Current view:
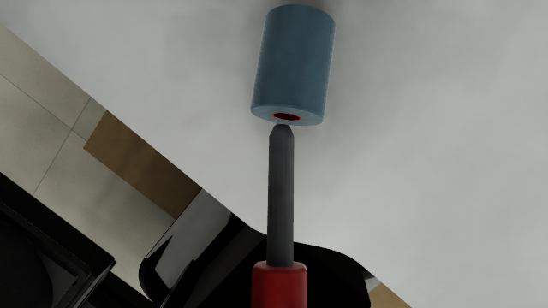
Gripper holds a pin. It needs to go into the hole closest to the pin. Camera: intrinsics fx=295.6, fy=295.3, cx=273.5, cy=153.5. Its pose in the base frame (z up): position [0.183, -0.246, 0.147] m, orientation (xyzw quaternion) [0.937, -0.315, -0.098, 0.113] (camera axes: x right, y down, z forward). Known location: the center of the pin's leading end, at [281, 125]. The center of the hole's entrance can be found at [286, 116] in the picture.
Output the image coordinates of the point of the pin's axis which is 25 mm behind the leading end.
[280, 203]

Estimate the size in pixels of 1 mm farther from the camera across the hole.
0.7

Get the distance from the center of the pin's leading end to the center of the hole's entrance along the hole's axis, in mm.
4.1

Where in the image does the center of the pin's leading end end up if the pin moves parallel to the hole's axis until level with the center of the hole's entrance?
[283, 113]

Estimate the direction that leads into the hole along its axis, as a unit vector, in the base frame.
[0.65, 0.66, -0.39]

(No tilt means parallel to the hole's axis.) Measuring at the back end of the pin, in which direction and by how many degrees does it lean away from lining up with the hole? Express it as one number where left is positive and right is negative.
-7°

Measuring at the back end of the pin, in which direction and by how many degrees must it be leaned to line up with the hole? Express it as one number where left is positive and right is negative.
+7°

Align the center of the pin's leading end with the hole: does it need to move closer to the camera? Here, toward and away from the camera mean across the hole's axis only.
No

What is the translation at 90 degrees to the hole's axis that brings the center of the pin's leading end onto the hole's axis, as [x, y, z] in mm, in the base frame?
[-0.4, -1.6, -3.5]

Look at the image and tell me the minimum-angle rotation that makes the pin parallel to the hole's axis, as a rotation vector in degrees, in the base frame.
[0, -4, -7]

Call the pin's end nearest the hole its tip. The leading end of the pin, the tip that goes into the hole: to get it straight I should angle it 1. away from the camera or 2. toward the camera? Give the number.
2
